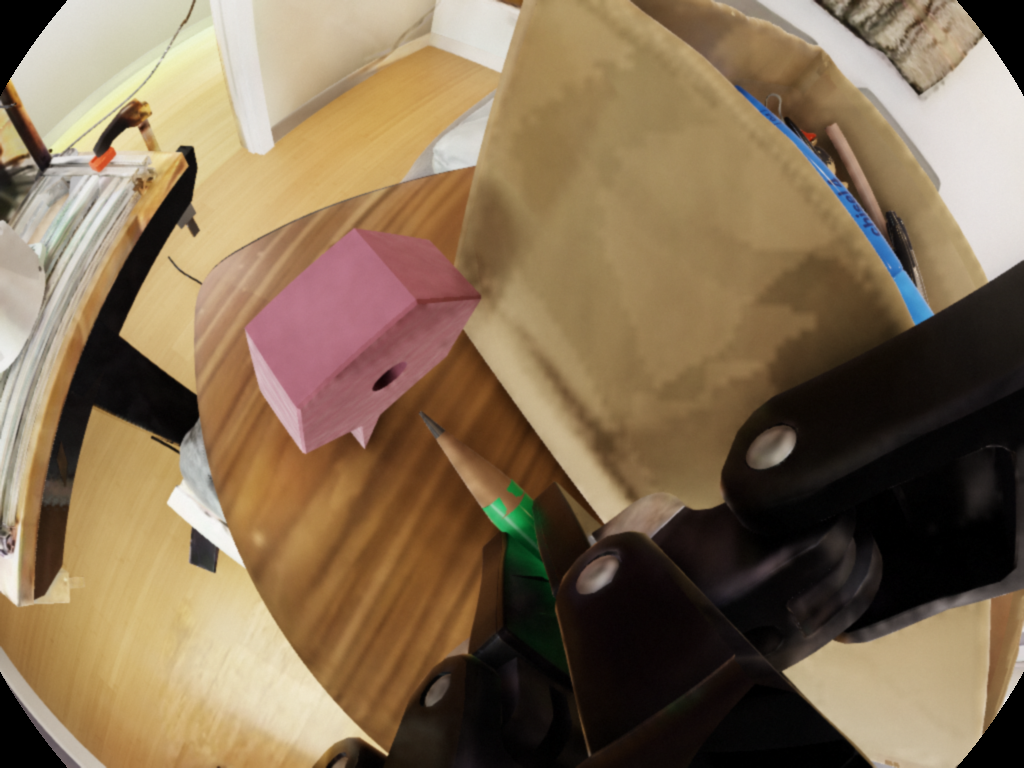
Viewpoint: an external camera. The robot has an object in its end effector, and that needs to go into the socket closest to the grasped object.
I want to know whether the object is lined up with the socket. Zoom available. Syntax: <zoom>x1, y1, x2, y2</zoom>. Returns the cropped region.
<zoom>320, 340, 550, 570</zoom>
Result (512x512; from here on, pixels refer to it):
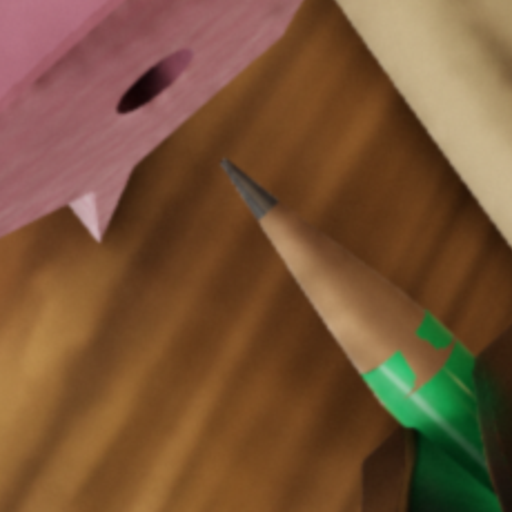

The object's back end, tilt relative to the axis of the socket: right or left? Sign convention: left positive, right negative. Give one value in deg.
-2

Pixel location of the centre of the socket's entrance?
[155, 81]

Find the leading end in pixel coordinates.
[222, 159]

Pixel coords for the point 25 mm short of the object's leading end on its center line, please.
[421, 369]

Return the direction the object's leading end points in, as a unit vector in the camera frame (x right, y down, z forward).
[-0.68, -0.73, -0.02]

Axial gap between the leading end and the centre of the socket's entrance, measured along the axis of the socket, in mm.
8.6 mm

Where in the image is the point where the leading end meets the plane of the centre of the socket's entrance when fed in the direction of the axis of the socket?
[160, 85]

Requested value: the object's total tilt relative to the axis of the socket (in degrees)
5°

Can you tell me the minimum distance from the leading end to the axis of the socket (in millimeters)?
1.9 mm
